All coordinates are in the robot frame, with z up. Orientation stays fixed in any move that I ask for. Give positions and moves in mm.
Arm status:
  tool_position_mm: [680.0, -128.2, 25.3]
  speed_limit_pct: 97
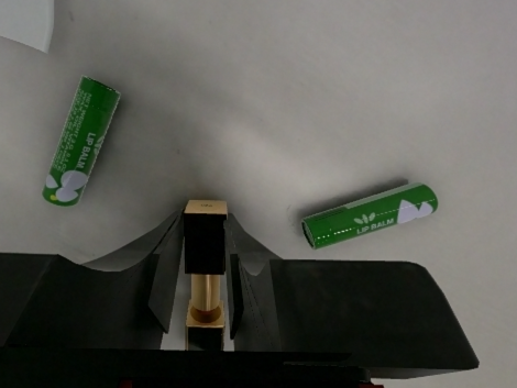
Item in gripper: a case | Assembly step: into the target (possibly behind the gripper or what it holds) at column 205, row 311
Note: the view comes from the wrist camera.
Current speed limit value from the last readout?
97%
